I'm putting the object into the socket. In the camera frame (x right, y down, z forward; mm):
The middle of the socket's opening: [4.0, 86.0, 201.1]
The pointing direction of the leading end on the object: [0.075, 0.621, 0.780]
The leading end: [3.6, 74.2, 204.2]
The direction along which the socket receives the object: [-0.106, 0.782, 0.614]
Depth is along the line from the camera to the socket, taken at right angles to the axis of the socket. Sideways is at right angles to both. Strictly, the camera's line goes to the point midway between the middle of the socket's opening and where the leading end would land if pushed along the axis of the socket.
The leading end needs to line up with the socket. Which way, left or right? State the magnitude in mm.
right, 3.2 mm
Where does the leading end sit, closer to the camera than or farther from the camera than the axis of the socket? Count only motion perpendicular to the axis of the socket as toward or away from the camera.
farther
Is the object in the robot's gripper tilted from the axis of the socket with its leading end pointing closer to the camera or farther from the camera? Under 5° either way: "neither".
farther
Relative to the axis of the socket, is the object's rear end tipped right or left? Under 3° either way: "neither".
left
